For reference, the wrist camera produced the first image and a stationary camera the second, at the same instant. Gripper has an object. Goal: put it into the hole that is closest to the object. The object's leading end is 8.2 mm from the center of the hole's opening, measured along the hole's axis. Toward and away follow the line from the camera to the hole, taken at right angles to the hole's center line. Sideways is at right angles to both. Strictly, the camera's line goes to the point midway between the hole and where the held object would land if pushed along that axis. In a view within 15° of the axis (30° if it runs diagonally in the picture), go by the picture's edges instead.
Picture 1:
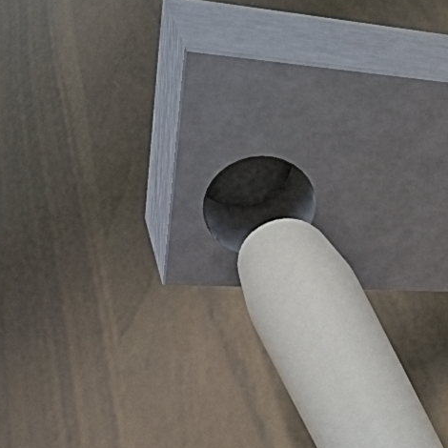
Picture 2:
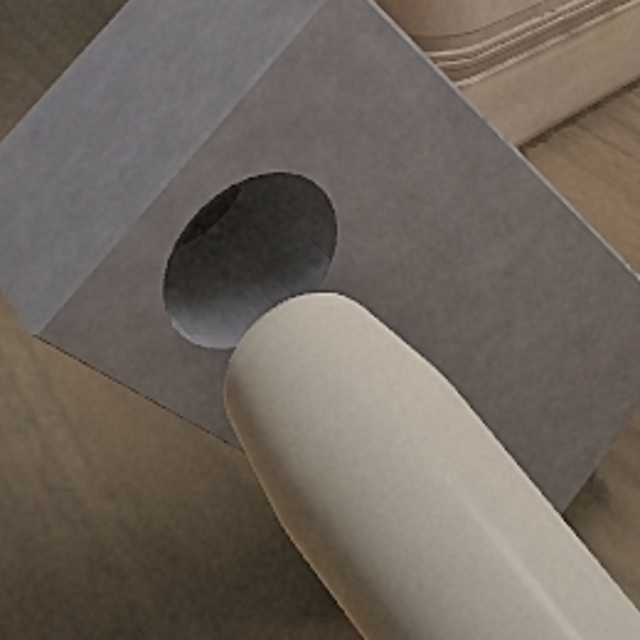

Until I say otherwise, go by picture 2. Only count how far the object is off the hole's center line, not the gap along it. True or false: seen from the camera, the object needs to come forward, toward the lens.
True

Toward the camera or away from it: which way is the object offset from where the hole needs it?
Away

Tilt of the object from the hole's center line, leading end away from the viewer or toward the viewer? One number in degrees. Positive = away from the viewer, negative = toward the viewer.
-5

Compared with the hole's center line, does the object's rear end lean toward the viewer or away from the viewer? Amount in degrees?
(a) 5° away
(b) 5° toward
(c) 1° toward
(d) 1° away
a
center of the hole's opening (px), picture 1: (260, 206)
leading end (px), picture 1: (278, 249)
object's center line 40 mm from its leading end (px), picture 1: (357, 404)
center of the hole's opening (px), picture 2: (254, 261)
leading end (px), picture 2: (284, 345)
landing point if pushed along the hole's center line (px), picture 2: (241, 298)
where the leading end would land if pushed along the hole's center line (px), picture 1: (268, 225)

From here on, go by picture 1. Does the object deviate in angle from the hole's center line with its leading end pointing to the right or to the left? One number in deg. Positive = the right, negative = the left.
-2
